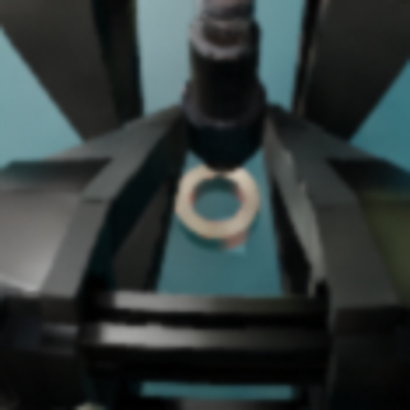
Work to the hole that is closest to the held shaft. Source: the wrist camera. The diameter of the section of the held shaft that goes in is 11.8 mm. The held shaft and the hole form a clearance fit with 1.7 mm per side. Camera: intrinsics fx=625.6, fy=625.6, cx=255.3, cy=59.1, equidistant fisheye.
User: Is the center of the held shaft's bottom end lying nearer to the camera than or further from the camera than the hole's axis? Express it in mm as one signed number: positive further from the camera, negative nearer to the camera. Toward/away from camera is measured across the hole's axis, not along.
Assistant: 2.1
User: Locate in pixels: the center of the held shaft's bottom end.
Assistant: x=223, y=157
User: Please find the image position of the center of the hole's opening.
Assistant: x=217, y=198
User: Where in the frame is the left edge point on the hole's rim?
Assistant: x=190, y=199
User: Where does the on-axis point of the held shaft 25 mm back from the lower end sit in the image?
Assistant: x=223, y=100
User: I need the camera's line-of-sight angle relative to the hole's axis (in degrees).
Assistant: 26
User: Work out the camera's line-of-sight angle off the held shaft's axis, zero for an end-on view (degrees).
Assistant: 32
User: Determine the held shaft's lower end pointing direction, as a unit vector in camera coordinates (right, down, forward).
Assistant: [-0.04, 0.66, 0.75]
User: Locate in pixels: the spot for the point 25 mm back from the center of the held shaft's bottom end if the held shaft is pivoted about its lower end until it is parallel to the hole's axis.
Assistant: x=221, y=104
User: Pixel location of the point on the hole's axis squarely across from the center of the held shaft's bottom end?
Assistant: x=215, y=164
